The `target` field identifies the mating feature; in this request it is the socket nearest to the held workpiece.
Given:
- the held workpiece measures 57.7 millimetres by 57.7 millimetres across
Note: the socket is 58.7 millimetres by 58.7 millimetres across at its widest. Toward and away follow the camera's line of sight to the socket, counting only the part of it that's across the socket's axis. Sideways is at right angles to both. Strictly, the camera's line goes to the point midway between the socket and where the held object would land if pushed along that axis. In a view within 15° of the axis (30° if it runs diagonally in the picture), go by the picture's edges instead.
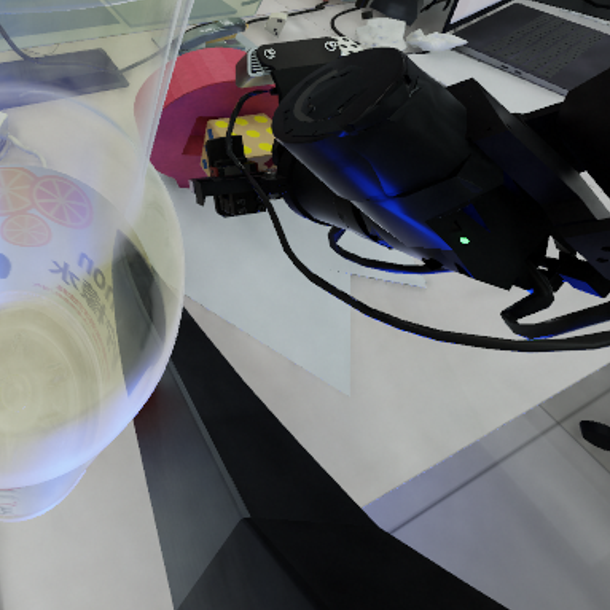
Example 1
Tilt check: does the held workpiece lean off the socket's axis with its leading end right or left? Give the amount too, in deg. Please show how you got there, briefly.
Leading end at x=230, y=139
30 mm back along its center line: x=247, y=158
If it were straight, that would be at x=242, y=163
The difference has a component of 6.1 px right
At about 1.15 px/mm, that's 6.1 / 1.15 = 5.3 mm
Its rear end leans asin(5.3 / 30) = 10° that way, so its leading end points left
So: 10° left

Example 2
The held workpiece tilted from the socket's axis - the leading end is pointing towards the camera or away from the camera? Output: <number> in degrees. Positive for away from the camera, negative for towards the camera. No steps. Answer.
5

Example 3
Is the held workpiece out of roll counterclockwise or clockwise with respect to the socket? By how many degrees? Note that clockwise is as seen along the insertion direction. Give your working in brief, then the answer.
Across its leading end, its midline runs from x=203, y=143 to x=258, y=136
Matched to the socket, that would run from x=203, y=140 to x=257, y=138
So it's rolled about 7° counterclockwise
So: 7° counterclockwise

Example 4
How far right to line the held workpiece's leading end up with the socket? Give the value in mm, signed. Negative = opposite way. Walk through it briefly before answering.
Leading end at x=230, y=139, socket at x=216, y=137
Gap along the axis ≈ 10.0 mm
Pushed straight in, it lands at x=227, y=132
Its miss has a component of 11.4 px right
Scale that way ≈ 1.03 px/mm
Offset = 11.4 / 1.03 = 11.1 mm
So: -11.1
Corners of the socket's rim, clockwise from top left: x=197, y=116, x=255, y=118, x=234, y=156, x=181, y=155
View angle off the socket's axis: 52°
